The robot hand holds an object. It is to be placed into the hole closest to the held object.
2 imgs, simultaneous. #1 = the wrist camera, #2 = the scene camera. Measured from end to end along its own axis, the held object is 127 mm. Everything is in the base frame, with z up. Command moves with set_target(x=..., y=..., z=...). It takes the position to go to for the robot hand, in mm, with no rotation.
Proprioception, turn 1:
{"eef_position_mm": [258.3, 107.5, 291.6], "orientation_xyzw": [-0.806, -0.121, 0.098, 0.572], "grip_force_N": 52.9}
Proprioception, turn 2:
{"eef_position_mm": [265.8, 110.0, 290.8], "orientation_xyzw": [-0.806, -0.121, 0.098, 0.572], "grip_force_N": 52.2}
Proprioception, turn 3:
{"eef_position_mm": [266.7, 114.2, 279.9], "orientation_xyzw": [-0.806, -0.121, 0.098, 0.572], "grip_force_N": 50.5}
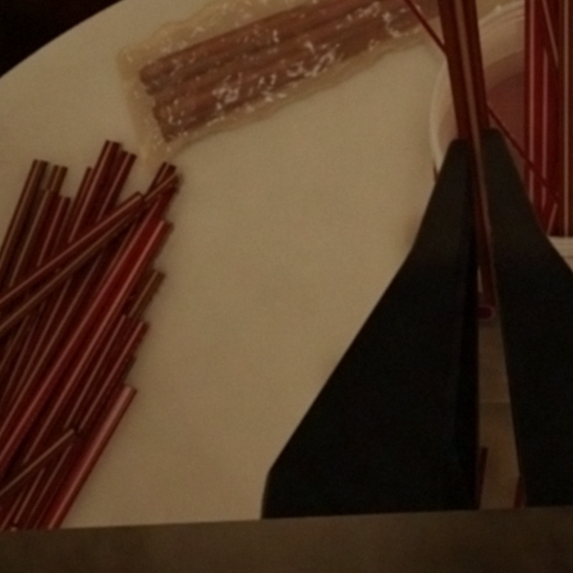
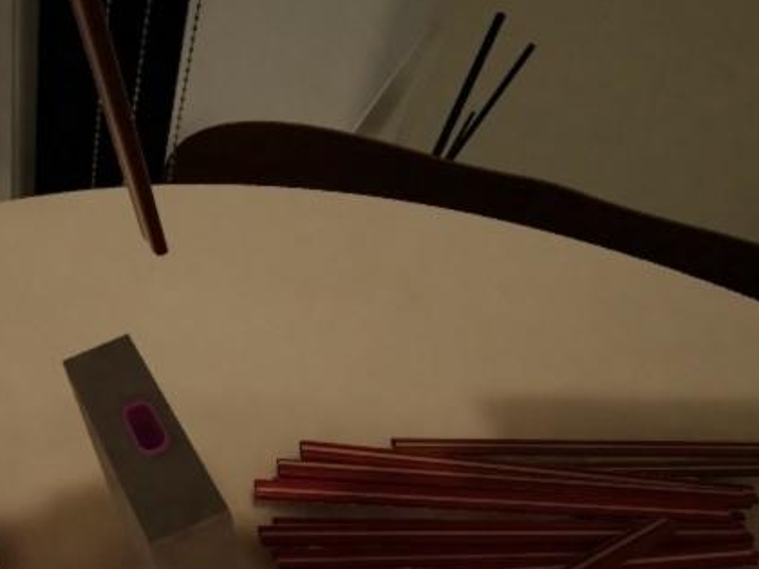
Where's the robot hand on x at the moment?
266.7

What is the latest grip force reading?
50.5 N

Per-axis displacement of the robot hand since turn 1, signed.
[8.4, 6.7, -11.7]

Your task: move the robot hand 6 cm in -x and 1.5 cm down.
set_target(x=206.7, y=114.2, z=264.9)
